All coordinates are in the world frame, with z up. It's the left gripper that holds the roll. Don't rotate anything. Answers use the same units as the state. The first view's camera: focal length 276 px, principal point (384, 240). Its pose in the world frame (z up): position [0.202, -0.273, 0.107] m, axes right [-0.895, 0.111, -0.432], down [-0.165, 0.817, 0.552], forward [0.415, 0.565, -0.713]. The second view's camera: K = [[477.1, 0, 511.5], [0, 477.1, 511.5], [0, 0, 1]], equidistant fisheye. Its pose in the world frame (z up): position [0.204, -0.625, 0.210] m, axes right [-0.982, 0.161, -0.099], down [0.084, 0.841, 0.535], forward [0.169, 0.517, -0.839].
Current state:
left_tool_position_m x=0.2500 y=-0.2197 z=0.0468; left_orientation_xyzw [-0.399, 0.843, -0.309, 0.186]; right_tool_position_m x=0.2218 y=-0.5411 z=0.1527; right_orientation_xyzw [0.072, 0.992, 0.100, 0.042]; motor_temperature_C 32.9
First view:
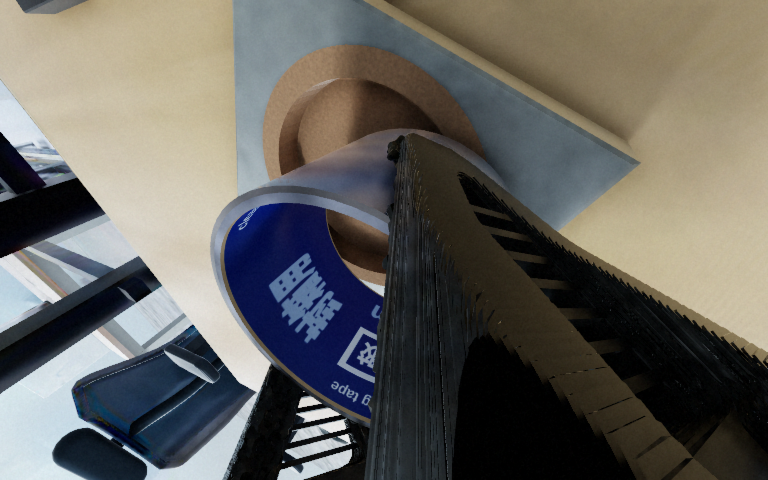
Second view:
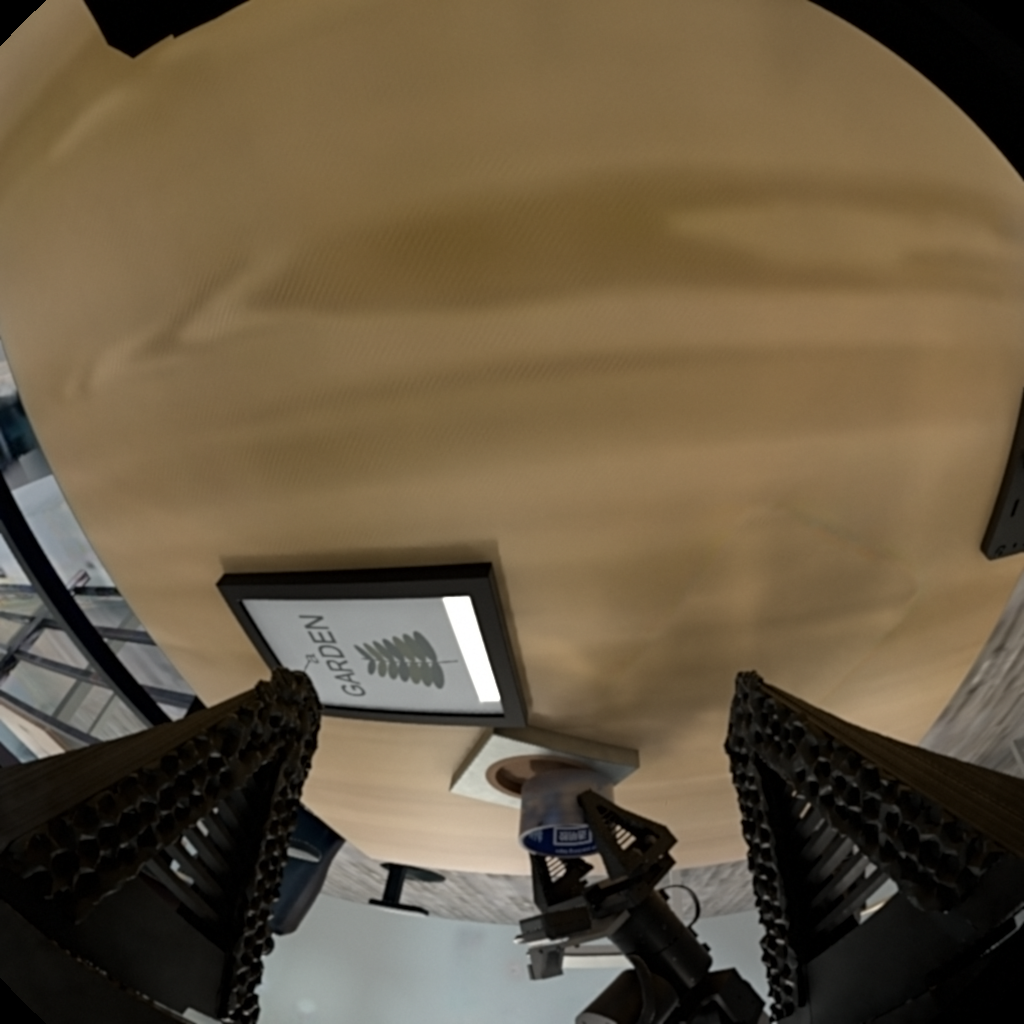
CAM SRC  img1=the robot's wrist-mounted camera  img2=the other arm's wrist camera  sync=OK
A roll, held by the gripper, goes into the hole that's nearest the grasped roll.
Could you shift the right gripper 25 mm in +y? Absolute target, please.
x=0.2218 y=-0.5161 z=0.1527
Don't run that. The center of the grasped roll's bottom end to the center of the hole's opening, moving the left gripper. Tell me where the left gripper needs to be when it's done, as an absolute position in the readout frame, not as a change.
x=0.2717 y=-0.2343 z=0.0423
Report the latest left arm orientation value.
[-0.399, 0.843, -0.309, 0.186]
